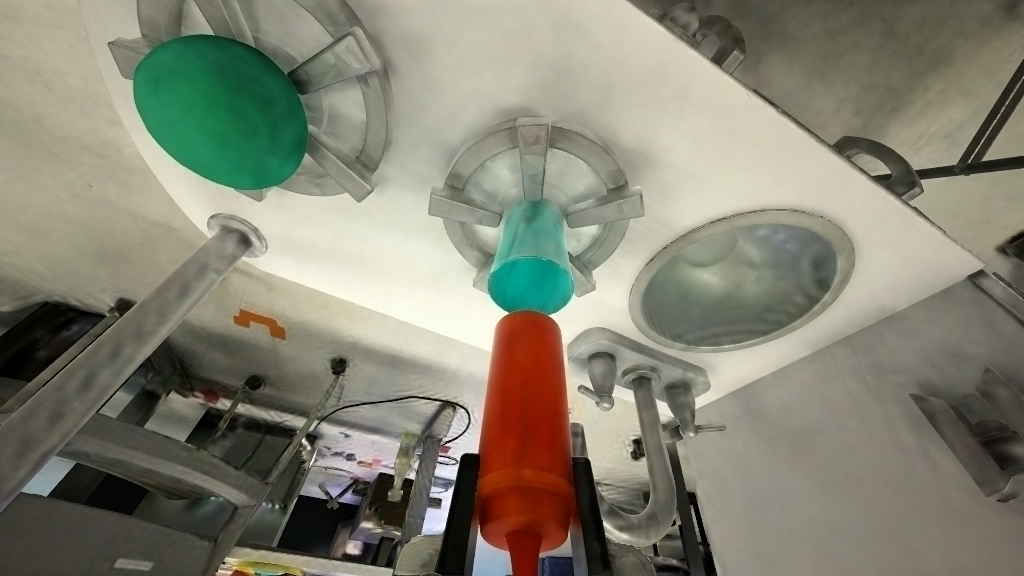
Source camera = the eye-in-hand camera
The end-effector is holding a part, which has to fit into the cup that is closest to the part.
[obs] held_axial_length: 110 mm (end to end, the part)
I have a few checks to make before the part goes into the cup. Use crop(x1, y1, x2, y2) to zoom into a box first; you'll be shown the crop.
crop(340, 126, 790, 576)
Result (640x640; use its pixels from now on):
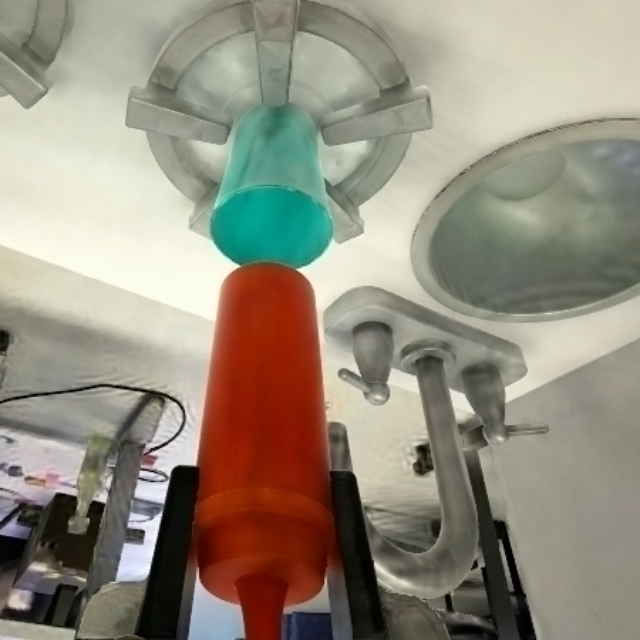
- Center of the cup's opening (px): [270, 232]
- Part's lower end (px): [267, 295]
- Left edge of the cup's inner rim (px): [212, 229]
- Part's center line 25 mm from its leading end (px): [263, 349]
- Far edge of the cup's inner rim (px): [268, 271]
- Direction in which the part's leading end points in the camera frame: [0.08, -0.61, 0.79]
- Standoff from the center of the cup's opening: 26.2 mm
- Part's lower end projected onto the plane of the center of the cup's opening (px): [270, 243]
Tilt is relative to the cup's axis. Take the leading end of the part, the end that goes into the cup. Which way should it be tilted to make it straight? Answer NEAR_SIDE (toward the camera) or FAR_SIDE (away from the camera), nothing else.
NEAR_SIDE
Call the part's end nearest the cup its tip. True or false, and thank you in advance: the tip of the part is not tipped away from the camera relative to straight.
False
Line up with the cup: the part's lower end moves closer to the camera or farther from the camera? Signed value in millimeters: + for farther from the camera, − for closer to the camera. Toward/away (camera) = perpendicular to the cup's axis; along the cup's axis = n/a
-6.0
